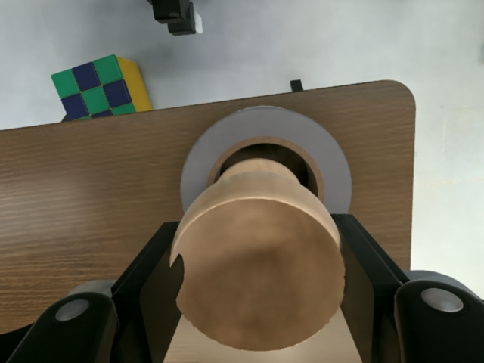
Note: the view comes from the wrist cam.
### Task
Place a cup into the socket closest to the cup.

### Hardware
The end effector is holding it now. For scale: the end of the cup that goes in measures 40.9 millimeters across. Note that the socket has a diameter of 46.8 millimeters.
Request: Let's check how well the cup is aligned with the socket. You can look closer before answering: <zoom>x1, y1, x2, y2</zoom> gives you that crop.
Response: <zoom>170, 100, 390, 320</zoom>
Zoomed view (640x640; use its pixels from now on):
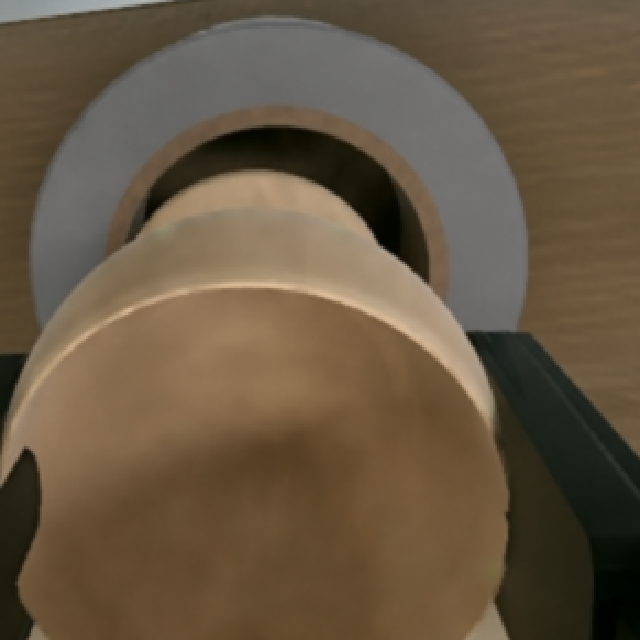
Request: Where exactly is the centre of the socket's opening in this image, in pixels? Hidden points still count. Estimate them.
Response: x=274, y=278
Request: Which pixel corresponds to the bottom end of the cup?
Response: x=254, y=300
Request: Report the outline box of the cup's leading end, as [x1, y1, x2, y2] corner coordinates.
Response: [122, 168, 389, 420]
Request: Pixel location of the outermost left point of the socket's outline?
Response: x=122, y=282
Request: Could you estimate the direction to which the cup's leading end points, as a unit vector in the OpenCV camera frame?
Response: [0.06, -0.27, 0.96]
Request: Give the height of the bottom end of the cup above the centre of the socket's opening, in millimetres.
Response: 0.9 mm
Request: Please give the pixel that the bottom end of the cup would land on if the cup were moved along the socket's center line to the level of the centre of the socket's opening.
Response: x=254, y=298
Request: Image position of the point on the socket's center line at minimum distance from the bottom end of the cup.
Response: x=274, y=280
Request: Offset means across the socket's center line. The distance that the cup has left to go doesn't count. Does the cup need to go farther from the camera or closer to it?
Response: Closer to the camera, by 3.1 mm.
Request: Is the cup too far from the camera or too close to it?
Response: Too far from the camera, by 3.1 mm.
